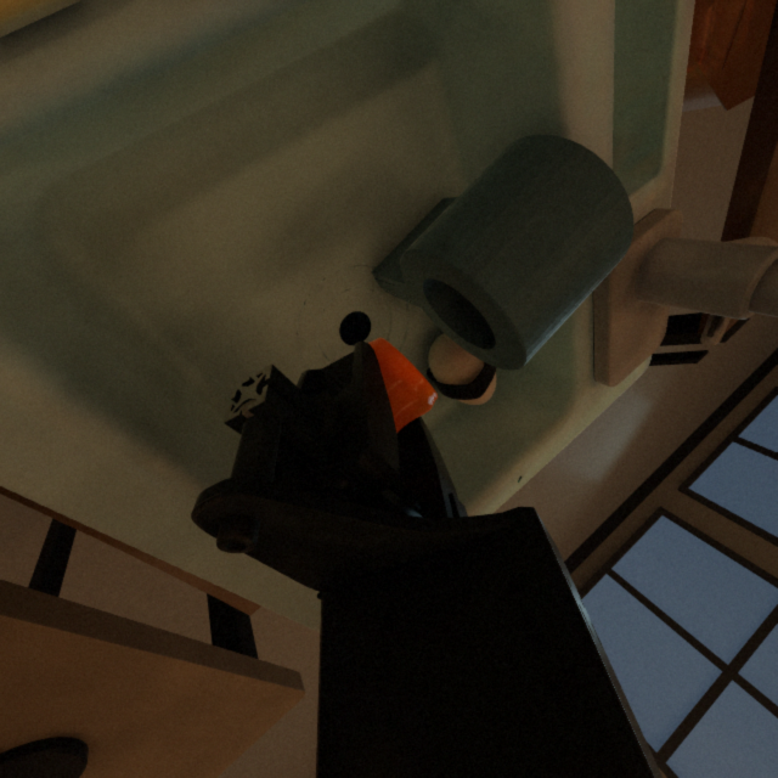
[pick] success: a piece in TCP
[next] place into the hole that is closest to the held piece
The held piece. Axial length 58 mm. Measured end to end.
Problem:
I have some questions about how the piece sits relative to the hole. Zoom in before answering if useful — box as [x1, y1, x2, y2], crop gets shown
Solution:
[350, 240, 560, 450]
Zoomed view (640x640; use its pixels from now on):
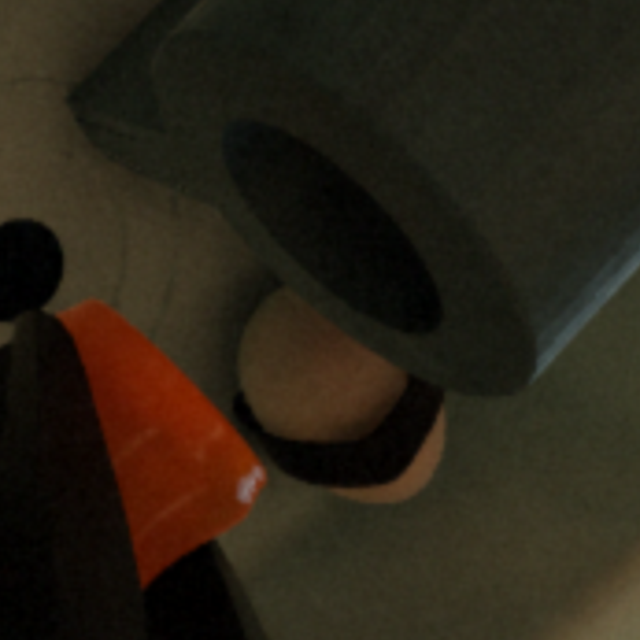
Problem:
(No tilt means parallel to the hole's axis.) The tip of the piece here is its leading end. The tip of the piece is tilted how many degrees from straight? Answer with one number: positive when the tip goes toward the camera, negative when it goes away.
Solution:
+3°
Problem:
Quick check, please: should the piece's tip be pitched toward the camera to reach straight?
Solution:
No
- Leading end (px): (184, 383)
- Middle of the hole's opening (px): (327, 232)
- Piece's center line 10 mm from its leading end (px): (123, 443)
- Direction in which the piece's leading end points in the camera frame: [0.71, -0.70, 0.00]
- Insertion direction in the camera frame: [0.68, -0.73, 0.05]
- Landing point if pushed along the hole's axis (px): (330, 228)
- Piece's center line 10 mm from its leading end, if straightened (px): (125, 445)
